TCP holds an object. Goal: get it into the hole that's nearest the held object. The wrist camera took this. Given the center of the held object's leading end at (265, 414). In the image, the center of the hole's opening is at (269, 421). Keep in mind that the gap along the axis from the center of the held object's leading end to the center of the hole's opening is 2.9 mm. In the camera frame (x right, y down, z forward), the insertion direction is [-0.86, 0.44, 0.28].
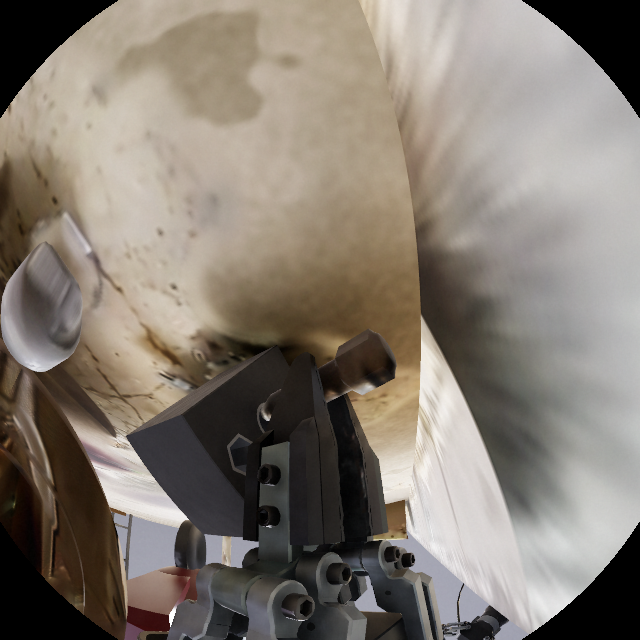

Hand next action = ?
Swing the object's tail end 5° toward the bottom of the picture and 5° further from the camera, pivoting on its leading end. Move the object 3.2 mm toward the bottom of the picture and 5.6 mm further from the camera. Then guide it straight in.
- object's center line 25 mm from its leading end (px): (314, 389)
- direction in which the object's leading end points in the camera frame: [-0.79, 0.52, 0.33]
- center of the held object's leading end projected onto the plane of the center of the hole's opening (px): (259, 416)
